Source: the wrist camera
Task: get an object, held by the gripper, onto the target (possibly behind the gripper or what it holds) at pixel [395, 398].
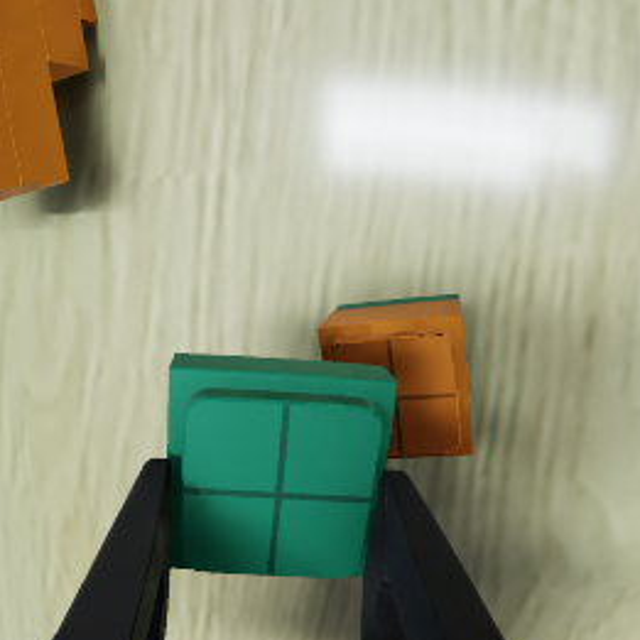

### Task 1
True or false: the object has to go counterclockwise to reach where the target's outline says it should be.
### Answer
True.
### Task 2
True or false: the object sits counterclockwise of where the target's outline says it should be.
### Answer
False.
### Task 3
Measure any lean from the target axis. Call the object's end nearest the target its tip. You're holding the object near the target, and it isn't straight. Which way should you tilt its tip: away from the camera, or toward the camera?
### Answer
toward
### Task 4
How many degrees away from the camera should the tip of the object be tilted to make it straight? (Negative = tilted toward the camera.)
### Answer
-10°
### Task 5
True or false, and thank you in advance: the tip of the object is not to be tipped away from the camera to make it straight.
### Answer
True
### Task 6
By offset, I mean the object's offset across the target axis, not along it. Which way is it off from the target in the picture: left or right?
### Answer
Left
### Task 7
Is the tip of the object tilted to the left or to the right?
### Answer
The tip is tilted to the left.
